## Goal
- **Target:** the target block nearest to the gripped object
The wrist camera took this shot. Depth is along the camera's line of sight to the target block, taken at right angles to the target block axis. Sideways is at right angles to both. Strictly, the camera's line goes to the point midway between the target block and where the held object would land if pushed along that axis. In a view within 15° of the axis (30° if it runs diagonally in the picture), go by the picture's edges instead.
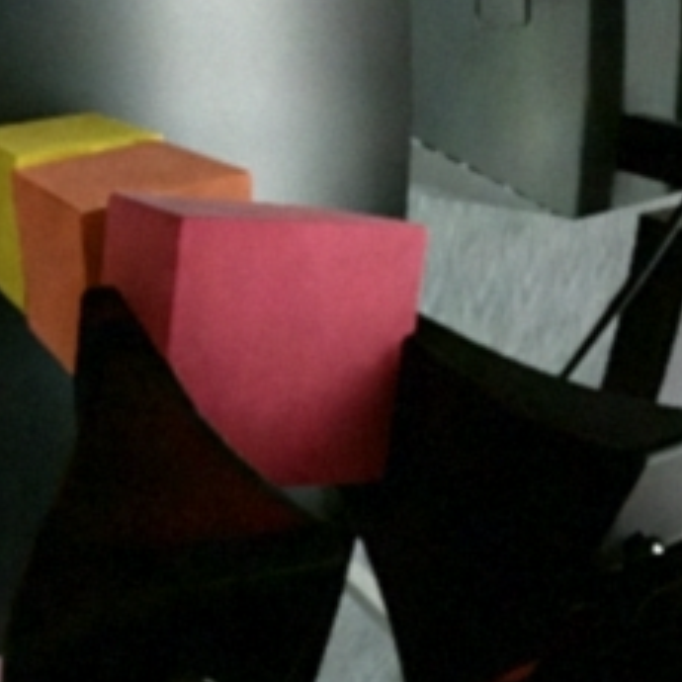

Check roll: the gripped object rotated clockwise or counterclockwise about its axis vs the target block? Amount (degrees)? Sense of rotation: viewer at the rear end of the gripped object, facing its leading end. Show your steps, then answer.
Across its leading end, its midline runs from (187, 402) to (212, 198)
Matched to the target block, that would run from (210, 400) to (189, 199)
So it's rolled about 14° clockwise
=> 14 degrees clockwise

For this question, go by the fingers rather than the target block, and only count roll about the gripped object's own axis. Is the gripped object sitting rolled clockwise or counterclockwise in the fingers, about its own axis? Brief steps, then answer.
Across its leading end, its midline runs from (187, 402) to (212, 198)
Square in the fingers, that would run from (197, 402) to (202, 197)
So it's rolled about 6° clockwise
=> Clockwise

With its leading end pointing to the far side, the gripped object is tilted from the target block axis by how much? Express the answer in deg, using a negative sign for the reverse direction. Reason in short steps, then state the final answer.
If it were straight, the gripped object would be seen about 39° from end-on
It's seen about 25° from end-on
Its rear end leans 39 - 25 = 14° to the near side, so its leading end points to the far side
=> 14
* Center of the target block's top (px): (177, 287)
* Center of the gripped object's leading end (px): (201, 303)
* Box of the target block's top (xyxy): [76, 169, 256, 404]
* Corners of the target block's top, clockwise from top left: (76, 211), (255, 169), (256, 350), (93, 404)
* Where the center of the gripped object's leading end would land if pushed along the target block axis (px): (179, 288)
